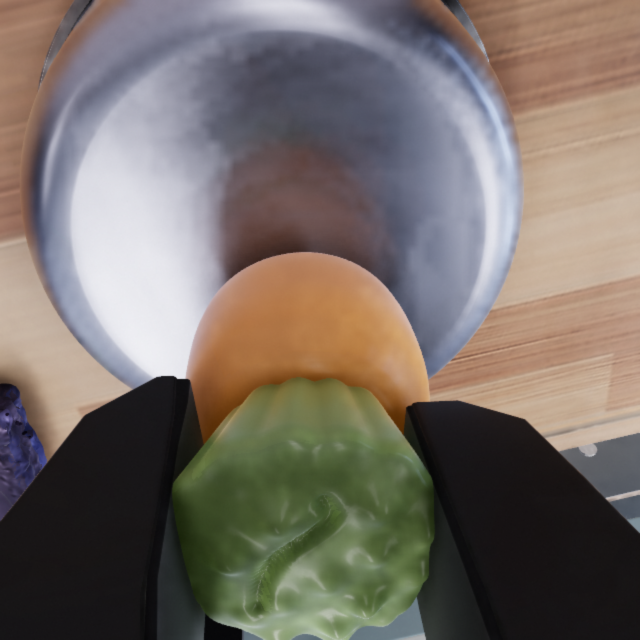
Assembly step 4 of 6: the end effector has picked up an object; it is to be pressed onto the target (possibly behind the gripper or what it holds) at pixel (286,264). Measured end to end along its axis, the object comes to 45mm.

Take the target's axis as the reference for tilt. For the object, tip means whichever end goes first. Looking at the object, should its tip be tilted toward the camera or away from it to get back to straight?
toward

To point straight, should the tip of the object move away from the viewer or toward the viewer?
toward

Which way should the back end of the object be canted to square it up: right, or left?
It should be canted right.

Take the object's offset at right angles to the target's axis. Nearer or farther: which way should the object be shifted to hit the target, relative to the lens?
Nearer
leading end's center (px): [305, 349]
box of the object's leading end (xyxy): [198, 250, 407, 430]
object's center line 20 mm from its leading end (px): [307, 423]
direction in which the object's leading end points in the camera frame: [-0.05, -0.47, 0.88]
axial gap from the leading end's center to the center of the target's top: 13.4 mm
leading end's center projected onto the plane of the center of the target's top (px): [299, 310]
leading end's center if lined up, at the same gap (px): [290, 299]
